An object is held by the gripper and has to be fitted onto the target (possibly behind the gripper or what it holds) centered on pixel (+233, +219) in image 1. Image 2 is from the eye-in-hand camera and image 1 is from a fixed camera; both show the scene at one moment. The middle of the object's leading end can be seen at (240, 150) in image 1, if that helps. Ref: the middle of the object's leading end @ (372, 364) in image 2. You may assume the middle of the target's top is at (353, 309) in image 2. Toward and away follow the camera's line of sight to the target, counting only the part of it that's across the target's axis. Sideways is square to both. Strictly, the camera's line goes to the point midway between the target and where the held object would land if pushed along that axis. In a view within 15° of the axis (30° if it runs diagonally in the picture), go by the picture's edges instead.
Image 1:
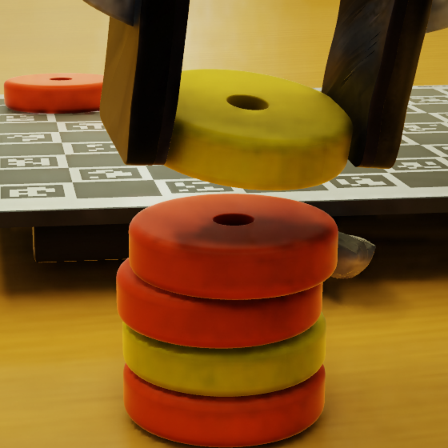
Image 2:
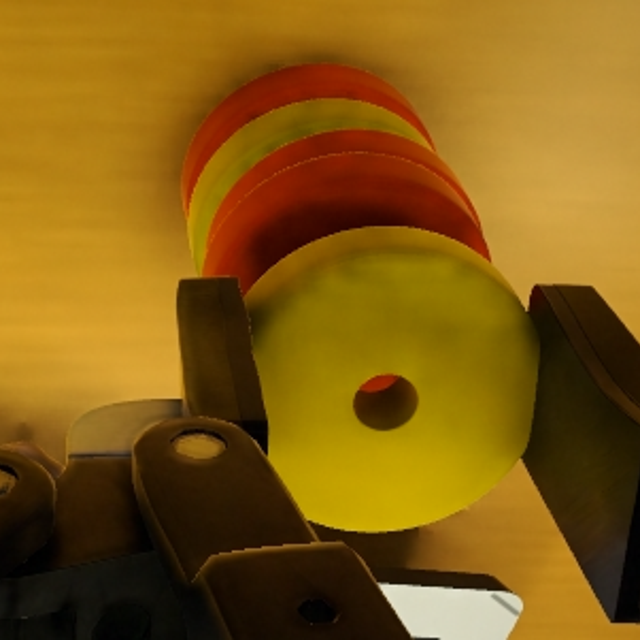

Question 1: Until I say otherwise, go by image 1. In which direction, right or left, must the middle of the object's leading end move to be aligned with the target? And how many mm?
1.1 mm left
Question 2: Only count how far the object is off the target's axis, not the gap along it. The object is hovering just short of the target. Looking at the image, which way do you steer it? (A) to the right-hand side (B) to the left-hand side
B
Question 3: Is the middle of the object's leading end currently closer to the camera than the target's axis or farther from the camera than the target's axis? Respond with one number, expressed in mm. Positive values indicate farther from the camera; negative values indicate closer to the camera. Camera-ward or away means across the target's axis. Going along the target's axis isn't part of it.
-1.1
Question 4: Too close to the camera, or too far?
Too close.
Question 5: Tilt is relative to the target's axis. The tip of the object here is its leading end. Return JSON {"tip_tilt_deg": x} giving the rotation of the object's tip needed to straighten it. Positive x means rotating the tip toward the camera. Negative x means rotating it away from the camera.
{"tip_tilt_deg": 7}
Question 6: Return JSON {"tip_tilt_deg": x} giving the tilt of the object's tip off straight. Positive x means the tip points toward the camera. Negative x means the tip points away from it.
{"tip_tilt_deg": -7}
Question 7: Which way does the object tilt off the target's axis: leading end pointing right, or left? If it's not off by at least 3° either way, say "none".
left
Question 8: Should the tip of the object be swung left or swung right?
It should be swung right.
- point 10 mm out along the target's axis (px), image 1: (234, 165)
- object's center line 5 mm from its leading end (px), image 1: (244, 124)
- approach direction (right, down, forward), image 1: [-0.01, 0.96, 0.30]
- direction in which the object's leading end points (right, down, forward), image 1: [-0.14, 0.90, 0.41]
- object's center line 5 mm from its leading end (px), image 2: (379, 384)
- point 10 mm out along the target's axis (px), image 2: (371, 357)
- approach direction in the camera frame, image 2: [-0.09, -0.56, 0.83]
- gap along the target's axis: 13.0 mm
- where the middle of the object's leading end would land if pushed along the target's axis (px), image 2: (348, 301)
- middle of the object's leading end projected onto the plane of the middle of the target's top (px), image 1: (239, 220)
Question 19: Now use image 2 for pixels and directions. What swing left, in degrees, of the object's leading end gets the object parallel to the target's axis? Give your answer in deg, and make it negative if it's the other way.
1
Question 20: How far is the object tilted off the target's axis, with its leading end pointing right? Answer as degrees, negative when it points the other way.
1
